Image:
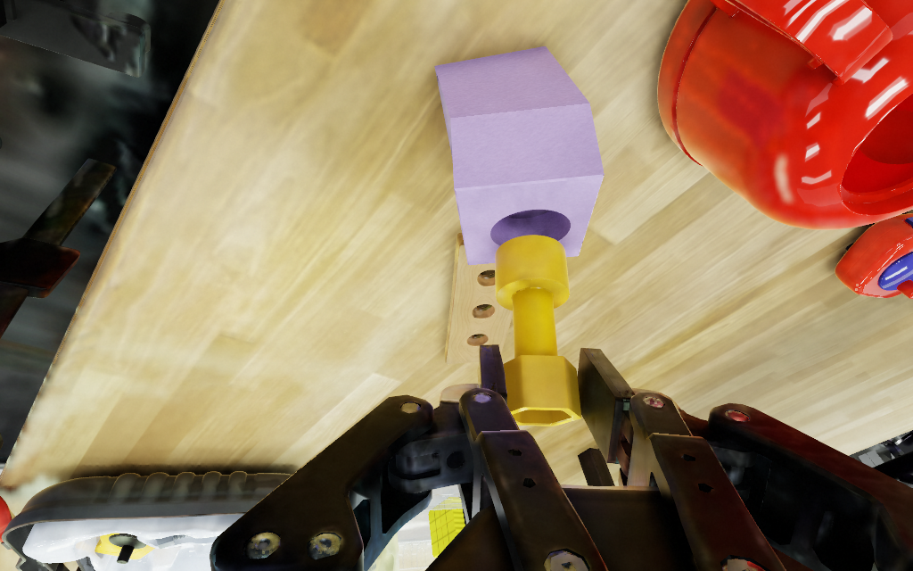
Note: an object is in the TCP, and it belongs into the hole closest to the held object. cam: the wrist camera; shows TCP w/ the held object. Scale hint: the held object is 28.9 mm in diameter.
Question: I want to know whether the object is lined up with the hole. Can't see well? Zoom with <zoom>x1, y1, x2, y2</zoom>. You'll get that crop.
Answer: <zoom>390, 200, 690, 500</zoom>
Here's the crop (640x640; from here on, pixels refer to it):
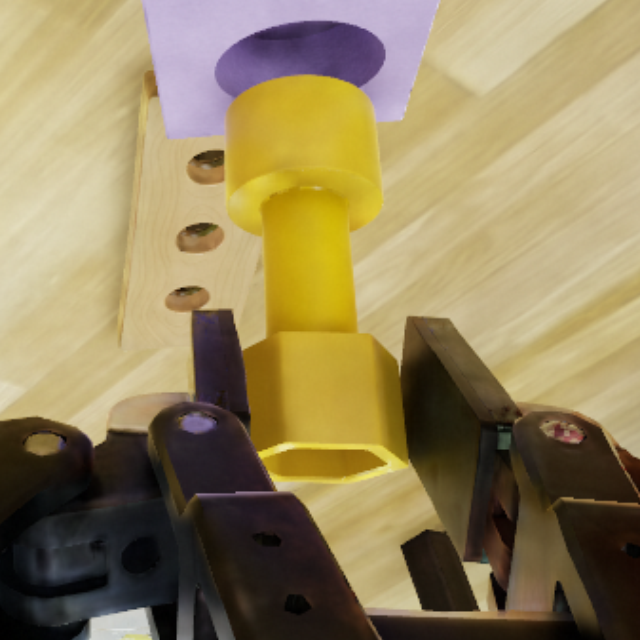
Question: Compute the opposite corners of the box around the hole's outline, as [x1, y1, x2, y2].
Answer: [214, 20, 385, 106]
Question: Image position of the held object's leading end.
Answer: [298, 117]
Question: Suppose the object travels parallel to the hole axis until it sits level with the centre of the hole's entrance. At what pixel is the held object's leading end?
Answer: [297, 107]
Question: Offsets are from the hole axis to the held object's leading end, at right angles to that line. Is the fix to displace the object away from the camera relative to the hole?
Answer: No
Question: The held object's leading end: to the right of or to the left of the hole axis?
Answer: Left
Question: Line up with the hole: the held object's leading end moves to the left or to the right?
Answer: Right
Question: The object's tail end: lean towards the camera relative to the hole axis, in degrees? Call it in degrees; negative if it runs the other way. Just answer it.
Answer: 7
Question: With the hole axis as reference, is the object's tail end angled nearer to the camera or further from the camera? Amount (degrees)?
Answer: Nearer, 7°
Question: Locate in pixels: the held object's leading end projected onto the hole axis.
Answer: [300, 77]
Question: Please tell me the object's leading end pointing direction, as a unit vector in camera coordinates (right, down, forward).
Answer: [0.03, -0.87, 0.49]
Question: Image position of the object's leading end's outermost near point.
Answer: [293, 73]
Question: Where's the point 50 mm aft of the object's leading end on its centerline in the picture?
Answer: [314, 368]
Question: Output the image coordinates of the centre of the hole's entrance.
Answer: [299, 67]
